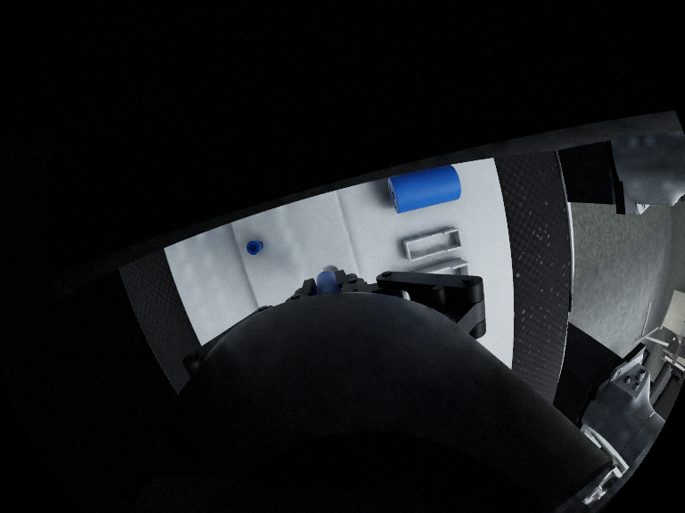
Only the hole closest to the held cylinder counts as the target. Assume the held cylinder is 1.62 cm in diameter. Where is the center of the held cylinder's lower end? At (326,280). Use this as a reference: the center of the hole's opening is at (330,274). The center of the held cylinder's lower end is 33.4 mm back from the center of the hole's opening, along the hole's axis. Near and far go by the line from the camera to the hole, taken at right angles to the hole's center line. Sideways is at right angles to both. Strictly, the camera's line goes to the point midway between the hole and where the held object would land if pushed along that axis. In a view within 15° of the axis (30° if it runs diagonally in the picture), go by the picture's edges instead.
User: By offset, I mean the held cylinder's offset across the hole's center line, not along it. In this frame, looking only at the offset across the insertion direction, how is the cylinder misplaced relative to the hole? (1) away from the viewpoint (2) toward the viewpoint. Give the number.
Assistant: 2
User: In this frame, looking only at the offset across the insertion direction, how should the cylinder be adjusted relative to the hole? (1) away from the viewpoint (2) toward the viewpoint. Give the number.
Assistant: 1
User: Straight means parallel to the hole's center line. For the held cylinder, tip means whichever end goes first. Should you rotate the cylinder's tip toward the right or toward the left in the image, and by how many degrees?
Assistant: Toward the right, 8.8°
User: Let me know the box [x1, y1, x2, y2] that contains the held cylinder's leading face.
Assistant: [316, 270, 336, 290]
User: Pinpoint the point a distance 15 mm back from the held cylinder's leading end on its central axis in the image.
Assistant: (327,286)
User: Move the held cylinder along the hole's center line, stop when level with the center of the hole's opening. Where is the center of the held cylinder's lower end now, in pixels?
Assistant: (330,269)
